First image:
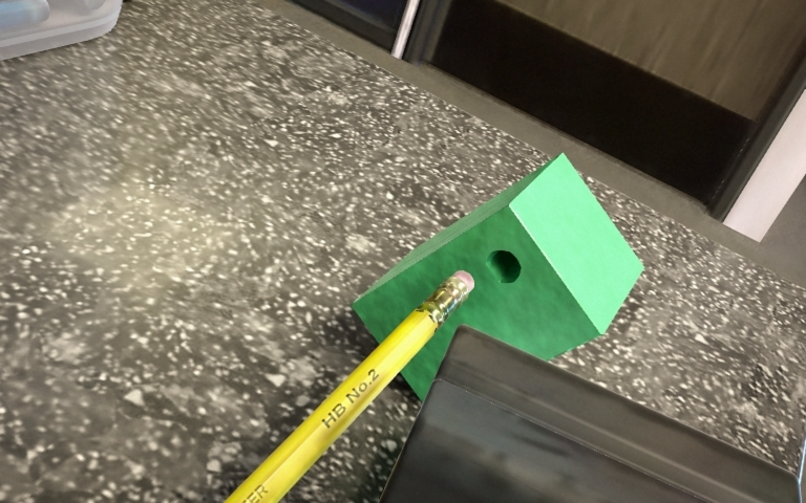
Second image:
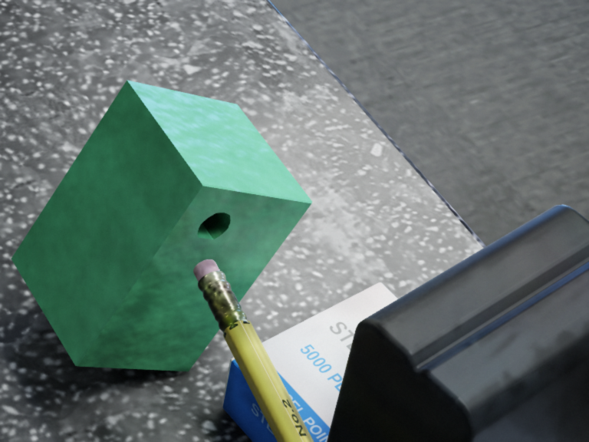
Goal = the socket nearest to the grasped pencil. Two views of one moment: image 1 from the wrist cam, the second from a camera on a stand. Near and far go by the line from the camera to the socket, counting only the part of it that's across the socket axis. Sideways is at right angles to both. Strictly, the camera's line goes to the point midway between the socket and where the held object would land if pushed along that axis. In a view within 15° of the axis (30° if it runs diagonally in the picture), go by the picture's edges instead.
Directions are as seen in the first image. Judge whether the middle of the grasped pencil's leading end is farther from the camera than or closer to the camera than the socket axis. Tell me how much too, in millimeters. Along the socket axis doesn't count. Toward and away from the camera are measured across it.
Farther, 6.2 mm
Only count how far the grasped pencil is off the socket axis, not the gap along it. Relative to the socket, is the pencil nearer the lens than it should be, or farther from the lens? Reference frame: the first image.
Farther
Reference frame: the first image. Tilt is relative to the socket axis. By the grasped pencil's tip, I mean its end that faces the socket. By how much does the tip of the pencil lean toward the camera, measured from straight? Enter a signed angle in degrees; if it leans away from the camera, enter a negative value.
9°
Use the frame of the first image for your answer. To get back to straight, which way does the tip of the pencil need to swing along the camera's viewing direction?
Away from the camera
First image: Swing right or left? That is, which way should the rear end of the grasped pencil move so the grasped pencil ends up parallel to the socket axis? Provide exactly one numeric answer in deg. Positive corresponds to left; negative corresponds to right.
0
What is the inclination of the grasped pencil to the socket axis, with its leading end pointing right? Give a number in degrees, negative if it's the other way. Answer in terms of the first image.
0
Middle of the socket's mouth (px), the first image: (503, 266)
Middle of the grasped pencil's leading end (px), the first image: (465, 279)
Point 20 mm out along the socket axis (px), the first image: (472, 300)
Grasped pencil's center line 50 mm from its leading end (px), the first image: (353, 395)
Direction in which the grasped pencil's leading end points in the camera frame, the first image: [0.54, -0.49, 0.68]
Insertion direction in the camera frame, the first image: [0.46, -0.40, 0.79]
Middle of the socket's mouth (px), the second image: (214, 226)
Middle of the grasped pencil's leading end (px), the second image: (203, 265)
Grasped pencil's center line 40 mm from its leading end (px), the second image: (271, 395)
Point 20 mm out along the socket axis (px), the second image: (252, 280)
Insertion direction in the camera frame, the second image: [-0.50, -0.66, 0.55]
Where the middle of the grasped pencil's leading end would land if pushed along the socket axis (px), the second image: (190, 246)
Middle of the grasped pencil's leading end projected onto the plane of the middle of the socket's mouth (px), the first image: (476, 268)
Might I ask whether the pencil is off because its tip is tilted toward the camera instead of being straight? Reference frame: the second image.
Yes
